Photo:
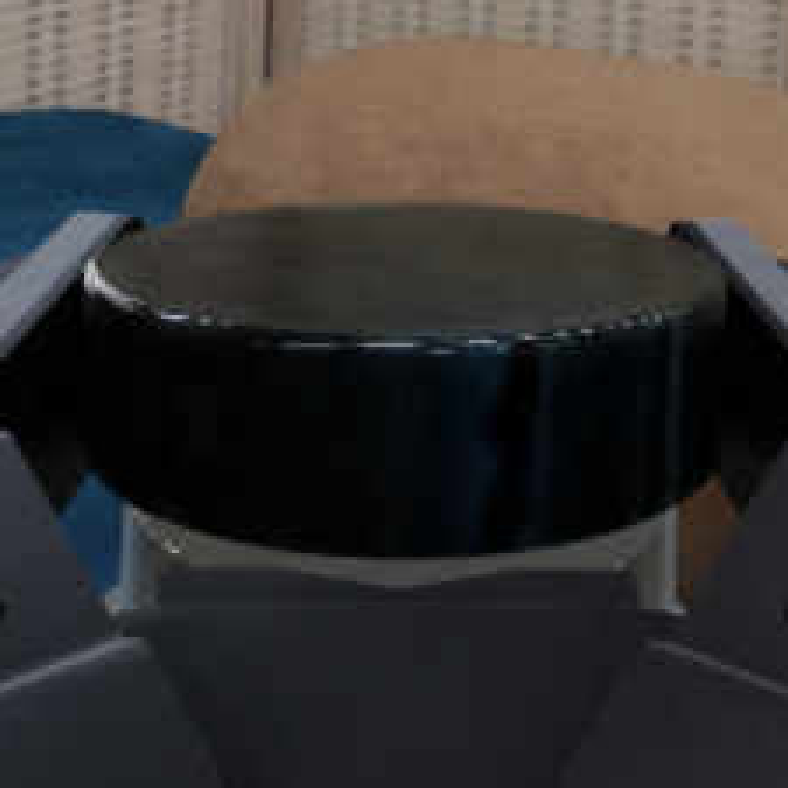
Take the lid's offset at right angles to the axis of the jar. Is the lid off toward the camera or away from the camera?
toward the camera
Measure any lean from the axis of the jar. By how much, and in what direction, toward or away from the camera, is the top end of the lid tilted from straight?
3° away from the camera
